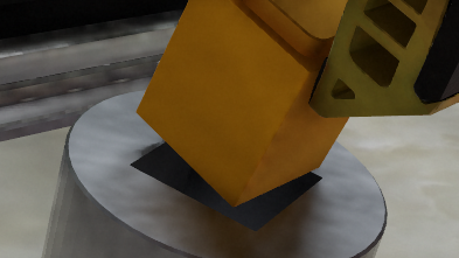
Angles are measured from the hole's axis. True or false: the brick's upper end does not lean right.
false
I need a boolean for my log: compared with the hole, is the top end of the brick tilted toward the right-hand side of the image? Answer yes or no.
yes
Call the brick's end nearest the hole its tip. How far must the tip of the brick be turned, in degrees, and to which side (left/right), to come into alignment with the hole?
10 degrees, right
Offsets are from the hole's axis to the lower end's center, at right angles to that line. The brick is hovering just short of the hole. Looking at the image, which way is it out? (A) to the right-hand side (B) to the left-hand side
B
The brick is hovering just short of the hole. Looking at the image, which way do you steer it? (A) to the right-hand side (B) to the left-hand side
A
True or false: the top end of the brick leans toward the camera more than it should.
True
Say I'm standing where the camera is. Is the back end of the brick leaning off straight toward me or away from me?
Toward
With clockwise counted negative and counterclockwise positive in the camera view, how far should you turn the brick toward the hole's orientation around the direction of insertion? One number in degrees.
+10°
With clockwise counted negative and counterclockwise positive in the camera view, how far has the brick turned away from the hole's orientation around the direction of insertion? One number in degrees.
-10°
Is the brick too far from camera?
Yes
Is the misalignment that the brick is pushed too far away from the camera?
Yes
